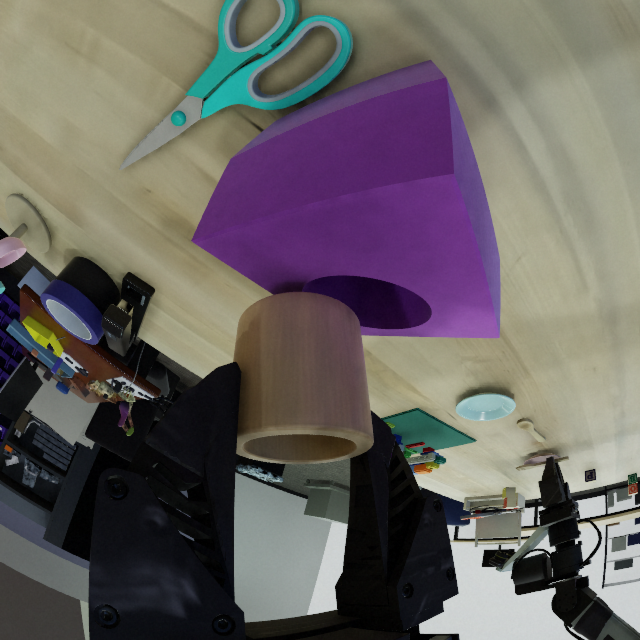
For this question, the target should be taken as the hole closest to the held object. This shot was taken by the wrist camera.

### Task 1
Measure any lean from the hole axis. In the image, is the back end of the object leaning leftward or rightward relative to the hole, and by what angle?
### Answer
Rightward, 13°
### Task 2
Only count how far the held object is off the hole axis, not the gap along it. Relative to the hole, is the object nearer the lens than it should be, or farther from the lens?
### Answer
Farther
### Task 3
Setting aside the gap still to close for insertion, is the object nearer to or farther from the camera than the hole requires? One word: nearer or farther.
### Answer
farther
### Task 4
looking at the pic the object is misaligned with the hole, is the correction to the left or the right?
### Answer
to the right
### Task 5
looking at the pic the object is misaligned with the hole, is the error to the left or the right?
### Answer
to the left
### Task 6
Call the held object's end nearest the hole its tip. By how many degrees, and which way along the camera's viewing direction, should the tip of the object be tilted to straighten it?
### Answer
20° toward the camera
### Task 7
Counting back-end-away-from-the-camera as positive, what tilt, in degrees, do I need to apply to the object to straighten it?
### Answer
20 degrees
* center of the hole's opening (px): x=366, y=306
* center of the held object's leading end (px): x=298, y=331
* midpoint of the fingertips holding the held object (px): x=297, y=385
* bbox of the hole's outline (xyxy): [302, 275, 431, 329]
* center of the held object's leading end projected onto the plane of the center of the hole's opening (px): x=306, y=301
